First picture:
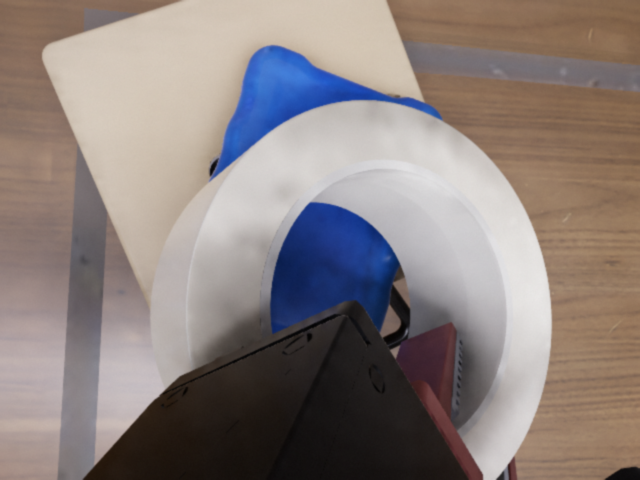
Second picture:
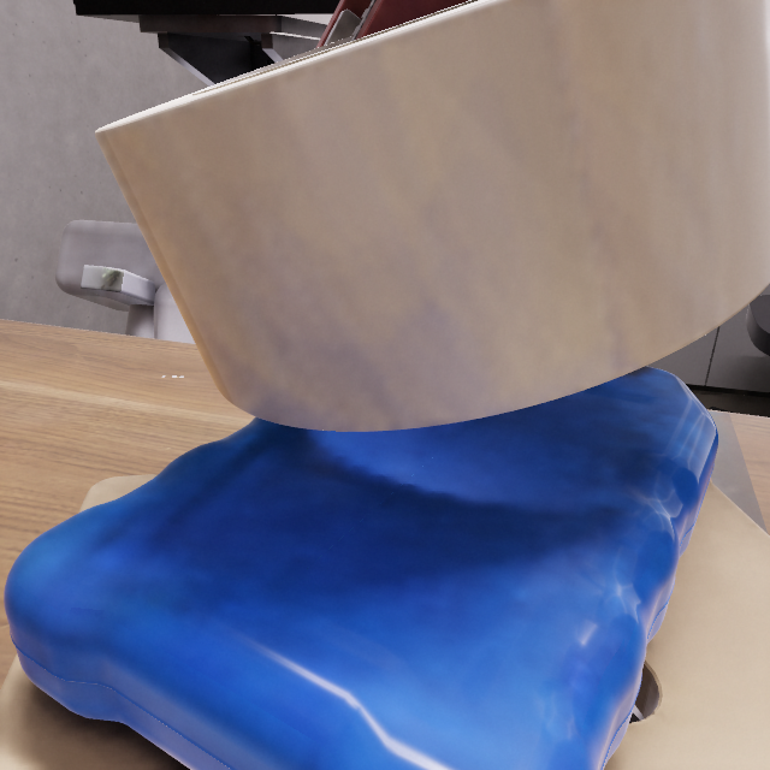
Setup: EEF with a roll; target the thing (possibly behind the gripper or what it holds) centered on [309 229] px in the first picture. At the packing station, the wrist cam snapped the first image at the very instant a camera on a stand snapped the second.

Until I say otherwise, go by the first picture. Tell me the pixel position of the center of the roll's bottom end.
(319, 312)
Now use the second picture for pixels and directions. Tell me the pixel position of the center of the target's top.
(446, 442)
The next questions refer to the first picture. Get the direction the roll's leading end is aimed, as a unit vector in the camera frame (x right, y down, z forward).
[-0.45, 0.13, 0.89]
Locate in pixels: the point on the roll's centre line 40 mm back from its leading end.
(381, 310)
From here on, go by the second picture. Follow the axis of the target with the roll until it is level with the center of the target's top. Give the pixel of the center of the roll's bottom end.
(468, 381)
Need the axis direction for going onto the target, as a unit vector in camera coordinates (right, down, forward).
[-0.02, 0.91, 0.42]
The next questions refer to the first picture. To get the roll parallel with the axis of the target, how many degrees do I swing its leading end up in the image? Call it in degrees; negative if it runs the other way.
8
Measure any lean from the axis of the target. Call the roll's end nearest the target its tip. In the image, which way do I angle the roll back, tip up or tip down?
Tip up
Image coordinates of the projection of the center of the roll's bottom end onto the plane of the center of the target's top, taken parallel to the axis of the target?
(307, 302)
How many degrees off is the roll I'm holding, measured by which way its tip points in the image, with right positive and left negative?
-16°
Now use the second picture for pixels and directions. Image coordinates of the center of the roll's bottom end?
(476, 267)
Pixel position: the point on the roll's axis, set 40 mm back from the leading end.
(427, 69)
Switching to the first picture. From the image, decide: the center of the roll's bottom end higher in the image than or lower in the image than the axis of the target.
lower
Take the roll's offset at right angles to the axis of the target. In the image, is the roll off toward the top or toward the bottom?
Bottom
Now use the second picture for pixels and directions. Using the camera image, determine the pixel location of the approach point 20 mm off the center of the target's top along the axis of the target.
(452, 344)
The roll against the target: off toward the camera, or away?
away
